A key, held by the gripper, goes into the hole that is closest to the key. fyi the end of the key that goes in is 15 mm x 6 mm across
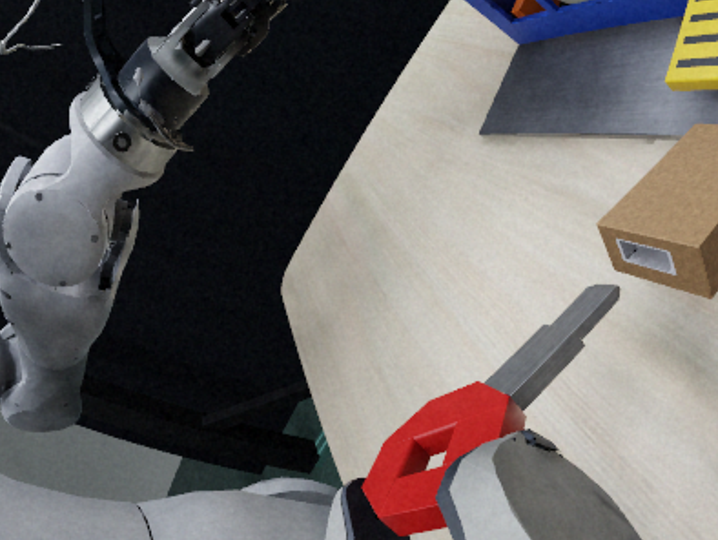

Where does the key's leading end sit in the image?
(609, 286)

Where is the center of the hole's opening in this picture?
(645, 256)

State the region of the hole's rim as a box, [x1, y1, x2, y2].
[618, 240, 673, 273]

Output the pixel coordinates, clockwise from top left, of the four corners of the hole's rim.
(618, 240), (666, 252), (673, 273), (626, 260)

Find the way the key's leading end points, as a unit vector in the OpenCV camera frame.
[0.71, -0.60, 0.37]

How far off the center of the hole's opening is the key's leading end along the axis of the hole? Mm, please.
6 mm

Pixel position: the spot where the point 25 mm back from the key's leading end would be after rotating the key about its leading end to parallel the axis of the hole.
(550, 347)

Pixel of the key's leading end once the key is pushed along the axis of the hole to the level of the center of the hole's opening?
(621, 272)

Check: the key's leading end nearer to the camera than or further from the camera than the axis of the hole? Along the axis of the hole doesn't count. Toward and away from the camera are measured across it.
Further

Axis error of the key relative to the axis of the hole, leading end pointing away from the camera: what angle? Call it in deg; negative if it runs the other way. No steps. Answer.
0

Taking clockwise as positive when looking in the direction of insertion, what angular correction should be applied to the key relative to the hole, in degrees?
16°

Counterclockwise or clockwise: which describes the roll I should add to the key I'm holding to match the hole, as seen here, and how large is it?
Clockwise, 16°.

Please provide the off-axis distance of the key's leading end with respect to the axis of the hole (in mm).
15
